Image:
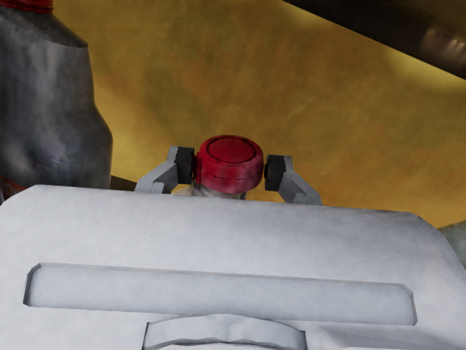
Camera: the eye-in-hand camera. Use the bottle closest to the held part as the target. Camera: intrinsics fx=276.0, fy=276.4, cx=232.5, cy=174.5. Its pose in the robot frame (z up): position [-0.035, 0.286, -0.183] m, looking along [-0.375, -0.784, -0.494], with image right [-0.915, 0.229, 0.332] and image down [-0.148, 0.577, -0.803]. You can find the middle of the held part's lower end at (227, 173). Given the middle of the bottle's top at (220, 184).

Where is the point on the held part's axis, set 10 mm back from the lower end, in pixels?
(228, 160)

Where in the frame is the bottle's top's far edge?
(225, 174)

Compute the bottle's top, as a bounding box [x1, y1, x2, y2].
[199, 171, 241, 199]

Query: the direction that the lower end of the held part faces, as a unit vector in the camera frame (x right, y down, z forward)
[-0.08, 0.81, 0.58]

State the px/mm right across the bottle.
1.5

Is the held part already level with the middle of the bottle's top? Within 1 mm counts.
No

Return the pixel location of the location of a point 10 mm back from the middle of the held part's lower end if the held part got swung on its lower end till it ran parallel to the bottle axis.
(232, 160)

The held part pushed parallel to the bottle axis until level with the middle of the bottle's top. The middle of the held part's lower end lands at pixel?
(222, 186)

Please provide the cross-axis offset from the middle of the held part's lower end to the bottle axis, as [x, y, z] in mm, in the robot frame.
[0.6, -2.0, 0.0]

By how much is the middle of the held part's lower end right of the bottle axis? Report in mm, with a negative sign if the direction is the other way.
1.4

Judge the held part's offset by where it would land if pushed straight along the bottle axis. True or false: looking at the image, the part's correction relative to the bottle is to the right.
False

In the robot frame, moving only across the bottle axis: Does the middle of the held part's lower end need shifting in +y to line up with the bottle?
No

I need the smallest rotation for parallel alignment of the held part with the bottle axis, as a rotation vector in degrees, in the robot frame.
[1, -15, 0]

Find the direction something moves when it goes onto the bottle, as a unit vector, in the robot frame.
[0.00, 0.00, -1.00]

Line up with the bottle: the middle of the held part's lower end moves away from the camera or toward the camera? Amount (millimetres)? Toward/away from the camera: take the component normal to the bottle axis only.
Away, 1.6 mm

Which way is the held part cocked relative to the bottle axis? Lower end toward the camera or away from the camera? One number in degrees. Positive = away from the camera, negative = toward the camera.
7

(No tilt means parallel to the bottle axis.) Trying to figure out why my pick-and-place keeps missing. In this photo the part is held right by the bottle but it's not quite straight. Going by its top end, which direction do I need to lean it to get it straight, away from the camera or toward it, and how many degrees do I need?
Away from the camera, 7°

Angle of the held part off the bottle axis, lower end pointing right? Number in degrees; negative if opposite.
14

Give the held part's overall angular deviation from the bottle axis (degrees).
15°
